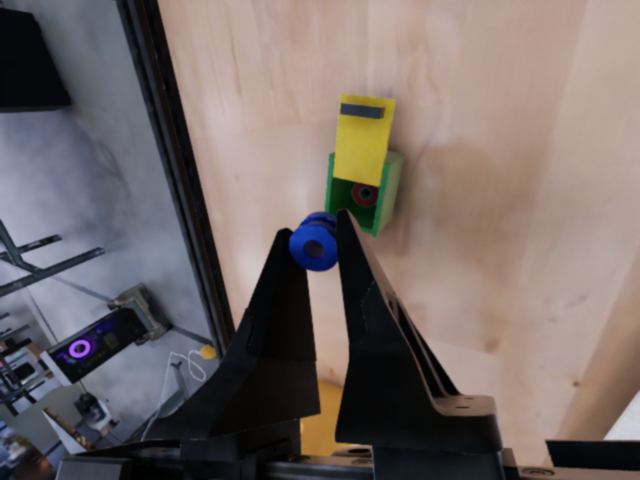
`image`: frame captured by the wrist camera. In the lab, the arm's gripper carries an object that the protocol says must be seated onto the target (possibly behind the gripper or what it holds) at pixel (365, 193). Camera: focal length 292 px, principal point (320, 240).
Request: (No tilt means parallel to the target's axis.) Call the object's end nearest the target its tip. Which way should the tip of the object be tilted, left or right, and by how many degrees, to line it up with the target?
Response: Right, 11 degrees

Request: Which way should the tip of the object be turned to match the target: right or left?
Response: Right

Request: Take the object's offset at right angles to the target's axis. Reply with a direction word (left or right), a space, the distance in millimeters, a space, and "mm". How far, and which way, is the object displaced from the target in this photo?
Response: right 6 mm

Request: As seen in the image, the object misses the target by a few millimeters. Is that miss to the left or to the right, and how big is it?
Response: To the right, 6 mm

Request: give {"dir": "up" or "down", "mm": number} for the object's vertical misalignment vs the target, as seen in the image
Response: {"dir": "up", "mm": 4}

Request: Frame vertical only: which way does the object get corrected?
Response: Toward the bottom

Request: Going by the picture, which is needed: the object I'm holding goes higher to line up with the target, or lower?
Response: lower
